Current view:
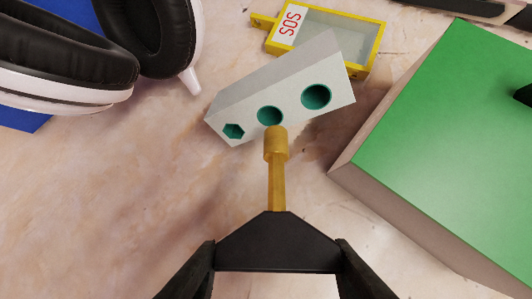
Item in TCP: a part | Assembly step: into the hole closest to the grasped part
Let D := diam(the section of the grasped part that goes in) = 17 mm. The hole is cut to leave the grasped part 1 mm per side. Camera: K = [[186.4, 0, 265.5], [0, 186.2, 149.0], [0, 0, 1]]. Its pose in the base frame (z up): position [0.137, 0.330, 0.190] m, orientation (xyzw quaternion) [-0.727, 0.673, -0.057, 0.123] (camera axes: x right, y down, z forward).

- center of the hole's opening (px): [270, 116]
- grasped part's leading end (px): [275, 131]
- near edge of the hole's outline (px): [271, 106]
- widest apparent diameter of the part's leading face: 23 px
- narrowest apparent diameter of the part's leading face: 14 px
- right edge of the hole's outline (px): [282, 118]
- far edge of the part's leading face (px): [274, 137]
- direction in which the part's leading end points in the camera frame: [0.02, -0.86, 0.51]
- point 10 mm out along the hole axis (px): [268, 124]
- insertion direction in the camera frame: [0.11, -0.74, 0.66]
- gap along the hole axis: 18 mm
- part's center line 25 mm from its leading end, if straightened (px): [272, 158]
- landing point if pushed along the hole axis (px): [277, 115]
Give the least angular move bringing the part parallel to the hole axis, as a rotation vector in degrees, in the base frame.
[-2, 11, -5]
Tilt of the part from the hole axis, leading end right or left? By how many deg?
6° left
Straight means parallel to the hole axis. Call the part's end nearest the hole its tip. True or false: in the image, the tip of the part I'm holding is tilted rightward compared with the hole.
False
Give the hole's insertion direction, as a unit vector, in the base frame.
[0.89, 0.00, -0.45]
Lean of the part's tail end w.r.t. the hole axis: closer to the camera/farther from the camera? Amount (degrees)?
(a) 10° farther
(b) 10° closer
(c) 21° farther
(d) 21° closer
a
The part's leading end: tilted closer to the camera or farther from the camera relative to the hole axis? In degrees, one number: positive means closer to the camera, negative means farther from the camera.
10
